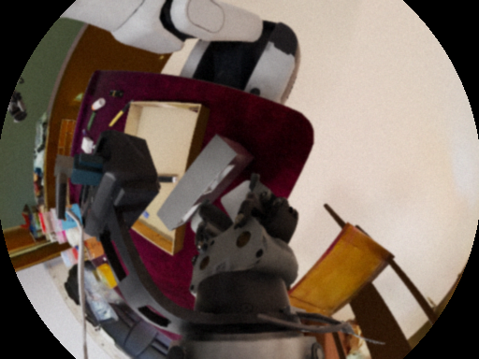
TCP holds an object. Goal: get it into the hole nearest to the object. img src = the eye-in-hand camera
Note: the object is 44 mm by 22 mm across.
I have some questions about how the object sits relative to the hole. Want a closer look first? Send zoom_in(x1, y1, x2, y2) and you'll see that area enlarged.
zoom_in(170, 120, 270, 220)
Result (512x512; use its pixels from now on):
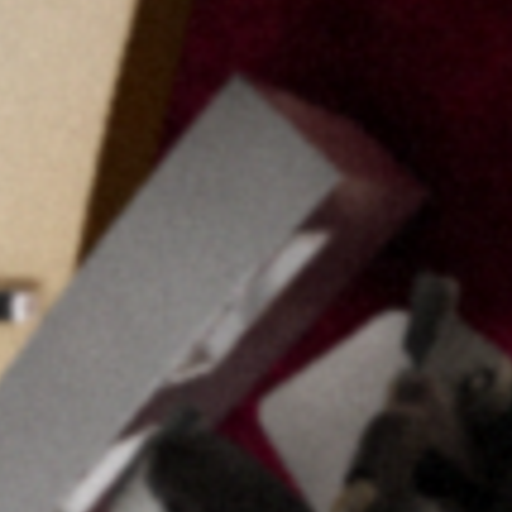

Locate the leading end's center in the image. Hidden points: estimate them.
(335, 363)

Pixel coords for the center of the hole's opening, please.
(248, 308)

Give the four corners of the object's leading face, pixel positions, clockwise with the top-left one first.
(254, 402), (395, 304), (409, 326), (281, 415)

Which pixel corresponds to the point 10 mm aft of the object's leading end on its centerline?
(357, 396)

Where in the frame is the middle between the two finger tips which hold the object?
(347, 387)

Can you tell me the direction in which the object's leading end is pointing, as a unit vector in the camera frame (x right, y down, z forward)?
[-0.53, -0.78, 0.33]

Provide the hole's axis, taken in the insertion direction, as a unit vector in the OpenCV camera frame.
[-0.69, -0.71, 0.15]

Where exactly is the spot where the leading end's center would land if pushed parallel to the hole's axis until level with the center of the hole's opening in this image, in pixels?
(263, 288)

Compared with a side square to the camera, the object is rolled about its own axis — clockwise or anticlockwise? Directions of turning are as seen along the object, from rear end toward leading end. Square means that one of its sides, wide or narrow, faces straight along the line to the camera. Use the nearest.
Anticlockwise

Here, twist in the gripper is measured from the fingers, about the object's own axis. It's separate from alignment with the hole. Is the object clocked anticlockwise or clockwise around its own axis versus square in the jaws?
Clockwise

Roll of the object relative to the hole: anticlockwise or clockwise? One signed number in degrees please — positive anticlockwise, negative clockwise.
-16

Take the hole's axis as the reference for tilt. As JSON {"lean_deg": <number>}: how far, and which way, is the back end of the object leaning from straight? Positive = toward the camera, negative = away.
{"lean_deg": 10}

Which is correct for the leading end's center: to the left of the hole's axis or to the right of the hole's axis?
Right

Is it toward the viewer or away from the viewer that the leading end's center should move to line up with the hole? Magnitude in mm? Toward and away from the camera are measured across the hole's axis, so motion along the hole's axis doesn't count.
Can't tell exactly from this view: probably between 10.0 mm toward and 12.0 mm away. A closer look or another angle would help.
